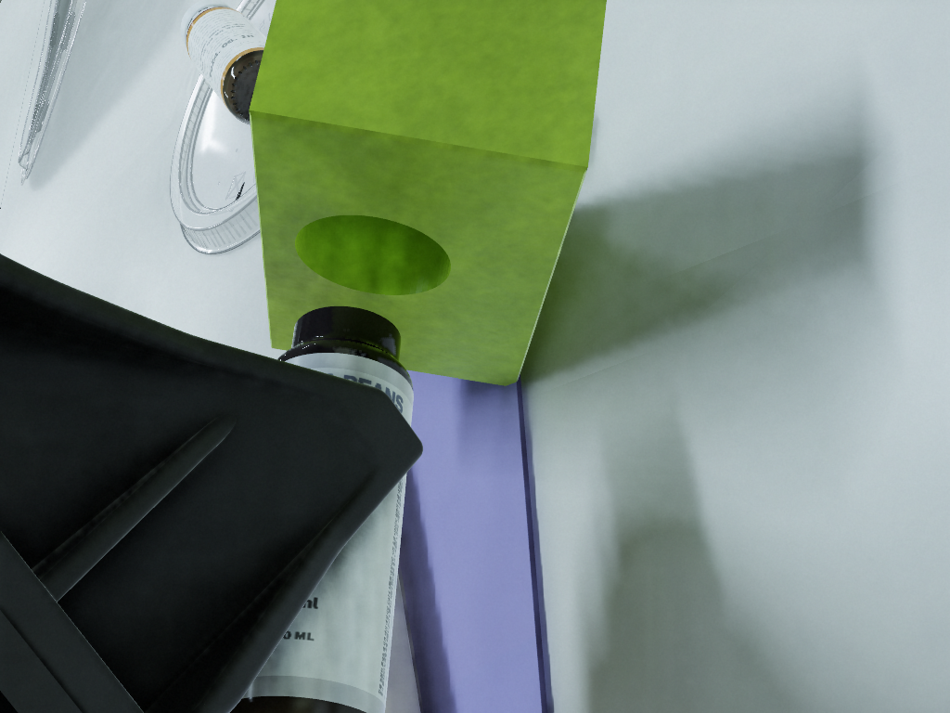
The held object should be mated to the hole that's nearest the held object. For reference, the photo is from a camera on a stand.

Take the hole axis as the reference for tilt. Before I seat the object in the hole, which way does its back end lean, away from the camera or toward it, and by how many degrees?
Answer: Toward the camera, by 7 degrees.
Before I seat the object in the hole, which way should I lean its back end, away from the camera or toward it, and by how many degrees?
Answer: Away from the camera, by 7 degrees.
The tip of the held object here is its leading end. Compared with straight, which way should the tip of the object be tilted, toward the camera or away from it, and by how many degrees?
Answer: Toward the camera, 7°
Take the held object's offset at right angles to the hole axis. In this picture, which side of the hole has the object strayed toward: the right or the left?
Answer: It has strayed toward the left.
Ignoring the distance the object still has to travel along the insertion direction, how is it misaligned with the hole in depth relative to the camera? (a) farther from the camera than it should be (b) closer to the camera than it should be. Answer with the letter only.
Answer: b
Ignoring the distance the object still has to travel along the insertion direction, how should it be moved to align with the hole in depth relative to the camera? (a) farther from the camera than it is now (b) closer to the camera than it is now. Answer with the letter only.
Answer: a
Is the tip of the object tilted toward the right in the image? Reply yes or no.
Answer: no
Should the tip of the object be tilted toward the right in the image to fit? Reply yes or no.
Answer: yes
